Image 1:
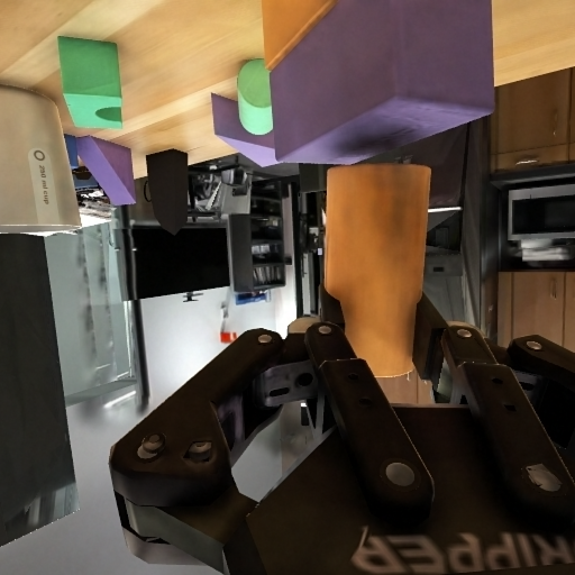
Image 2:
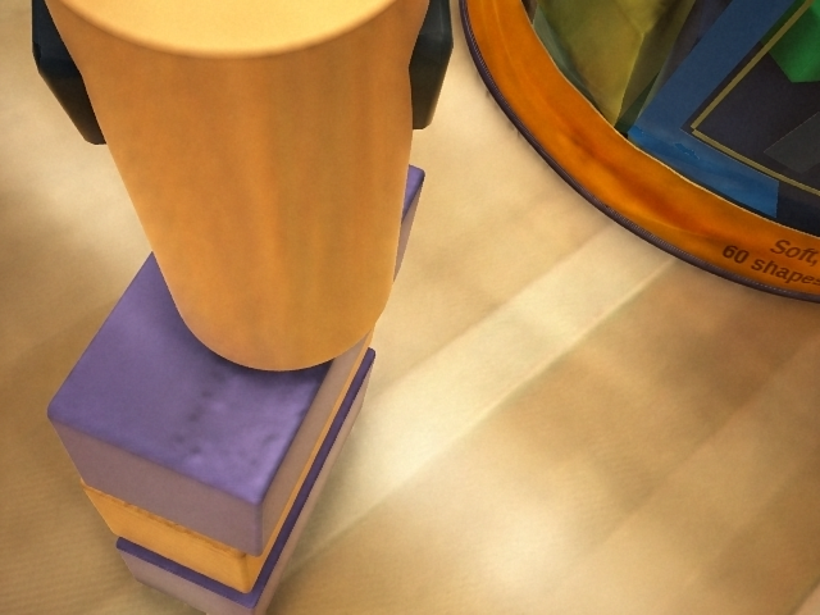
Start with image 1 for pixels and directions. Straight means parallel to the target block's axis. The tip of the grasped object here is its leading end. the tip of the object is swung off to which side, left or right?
right
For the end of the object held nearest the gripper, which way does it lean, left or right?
left
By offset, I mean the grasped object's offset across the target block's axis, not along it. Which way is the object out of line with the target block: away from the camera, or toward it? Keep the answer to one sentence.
It is out of line away from the camera.
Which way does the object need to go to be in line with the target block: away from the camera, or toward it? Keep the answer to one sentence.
It needs to go toward the camera.
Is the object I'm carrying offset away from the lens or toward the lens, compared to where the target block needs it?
It's offset away from the lens.
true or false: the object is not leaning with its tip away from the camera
true
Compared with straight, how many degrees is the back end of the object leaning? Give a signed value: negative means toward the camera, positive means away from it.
+4°
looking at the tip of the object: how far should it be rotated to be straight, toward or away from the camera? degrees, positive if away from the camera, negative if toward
+4°
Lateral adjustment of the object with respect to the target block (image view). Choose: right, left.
Left
